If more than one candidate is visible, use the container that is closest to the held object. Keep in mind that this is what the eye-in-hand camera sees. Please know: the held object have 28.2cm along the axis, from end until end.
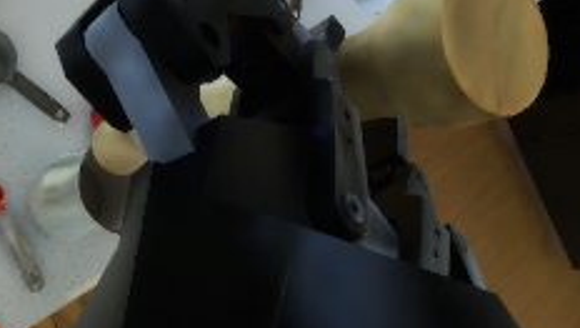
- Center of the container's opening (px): [128, 182]
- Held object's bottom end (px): [119, 145]

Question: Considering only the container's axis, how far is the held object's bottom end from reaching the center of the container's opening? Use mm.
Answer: Can't tell exactly from this far: probably 1 to 42 mm. A closer look would help.
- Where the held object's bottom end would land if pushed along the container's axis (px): [112, 148]

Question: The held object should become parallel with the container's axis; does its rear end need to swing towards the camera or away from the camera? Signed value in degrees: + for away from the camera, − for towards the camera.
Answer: +5

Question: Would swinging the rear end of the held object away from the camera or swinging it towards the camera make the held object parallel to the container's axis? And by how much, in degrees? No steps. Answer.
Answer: 5 degrees away

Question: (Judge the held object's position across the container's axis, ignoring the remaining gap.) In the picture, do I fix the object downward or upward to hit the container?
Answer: Fix it downward in the picture.

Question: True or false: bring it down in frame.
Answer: True
